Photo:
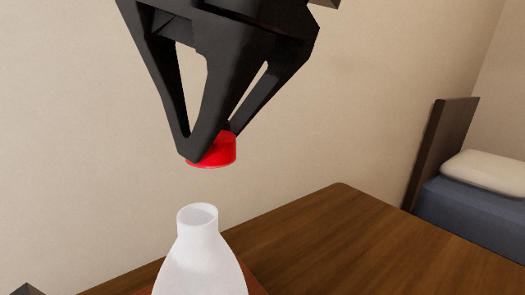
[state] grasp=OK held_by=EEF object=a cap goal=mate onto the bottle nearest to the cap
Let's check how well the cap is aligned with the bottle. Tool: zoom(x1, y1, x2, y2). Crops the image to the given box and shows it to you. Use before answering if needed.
zoom(150, 140, 280, 270)
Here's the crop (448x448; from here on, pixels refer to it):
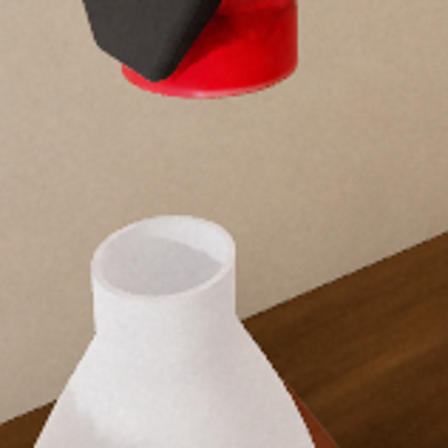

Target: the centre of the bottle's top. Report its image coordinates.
(165, 254)

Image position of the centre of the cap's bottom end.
(211, 64)

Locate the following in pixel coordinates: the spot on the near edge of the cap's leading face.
(215, 99)

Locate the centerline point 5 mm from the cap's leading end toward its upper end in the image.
(211, 38)

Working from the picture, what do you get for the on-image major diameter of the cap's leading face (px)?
177 px

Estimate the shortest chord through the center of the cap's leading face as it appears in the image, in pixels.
63 px

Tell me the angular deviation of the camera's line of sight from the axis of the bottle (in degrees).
54°

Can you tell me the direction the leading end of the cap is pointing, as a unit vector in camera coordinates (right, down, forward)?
[-0.04, 0.95, 0.32]

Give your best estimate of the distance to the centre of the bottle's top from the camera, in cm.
14.7 cm

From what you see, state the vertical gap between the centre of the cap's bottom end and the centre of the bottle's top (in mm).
31.7 mm

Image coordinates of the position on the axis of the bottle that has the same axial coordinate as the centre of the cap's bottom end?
(158, 92)

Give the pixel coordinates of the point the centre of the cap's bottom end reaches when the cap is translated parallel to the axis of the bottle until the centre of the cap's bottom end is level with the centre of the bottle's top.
(214, 214)

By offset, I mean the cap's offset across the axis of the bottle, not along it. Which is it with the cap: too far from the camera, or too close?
Too far from the camera, 11.3 mm.

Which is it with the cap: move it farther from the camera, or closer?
Move it closer to the camera, 11.3 mm.
